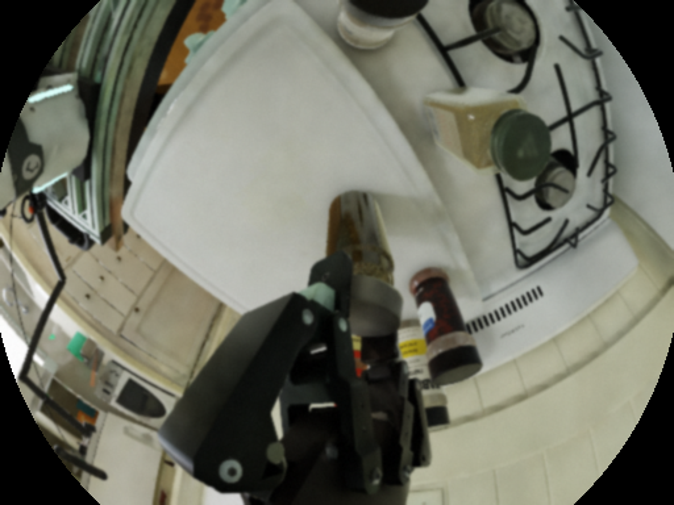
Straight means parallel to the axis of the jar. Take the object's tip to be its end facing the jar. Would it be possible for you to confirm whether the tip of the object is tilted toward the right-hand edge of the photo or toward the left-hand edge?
It is tilted toward the right-hand edge.

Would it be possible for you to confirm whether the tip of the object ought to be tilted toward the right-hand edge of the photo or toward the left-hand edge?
It ought to be tilted toward the left-hand edge.

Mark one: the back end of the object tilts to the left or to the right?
left

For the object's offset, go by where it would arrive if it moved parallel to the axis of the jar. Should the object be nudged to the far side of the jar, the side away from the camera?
Yes

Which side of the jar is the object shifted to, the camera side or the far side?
The camera side, 2.2 mm.

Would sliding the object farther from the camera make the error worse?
No

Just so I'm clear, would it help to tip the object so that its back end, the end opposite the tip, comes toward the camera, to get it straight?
Yes
